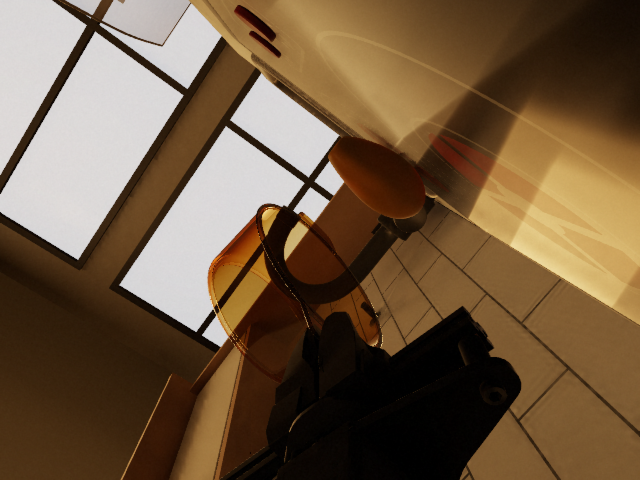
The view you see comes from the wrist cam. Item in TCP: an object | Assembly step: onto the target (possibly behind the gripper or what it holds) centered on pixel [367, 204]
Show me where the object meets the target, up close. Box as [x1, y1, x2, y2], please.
[210, 120, 510, 420]
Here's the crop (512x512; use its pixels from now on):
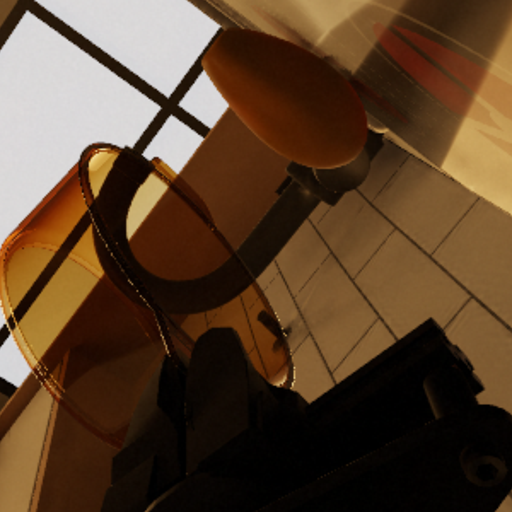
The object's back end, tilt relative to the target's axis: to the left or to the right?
left
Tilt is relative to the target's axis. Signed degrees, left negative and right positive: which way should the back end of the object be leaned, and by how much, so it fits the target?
+13°
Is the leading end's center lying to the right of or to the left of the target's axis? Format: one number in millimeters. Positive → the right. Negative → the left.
+3
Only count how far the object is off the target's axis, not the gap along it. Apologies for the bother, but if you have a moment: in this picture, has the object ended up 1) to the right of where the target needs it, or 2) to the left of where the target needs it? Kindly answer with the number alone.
1
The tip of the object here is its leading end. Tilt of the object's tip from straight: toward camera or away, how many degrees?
Toward, 4°
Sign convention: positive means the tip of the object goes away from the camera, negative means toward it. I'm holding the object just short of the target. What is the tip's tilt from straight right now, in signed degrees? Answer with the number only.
-4
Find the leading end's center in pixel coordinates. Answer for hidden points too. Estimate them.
[194, 261]
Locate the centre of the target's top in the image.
[268, 144]
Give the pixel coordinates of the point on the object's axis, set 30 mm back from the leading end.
[115, 325]
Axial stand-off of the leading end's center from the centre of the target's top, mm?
37 mm
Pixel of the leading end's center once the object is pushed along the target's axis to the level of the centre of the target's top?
[278, 152]
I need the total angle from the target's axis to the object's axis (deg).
13 degrees
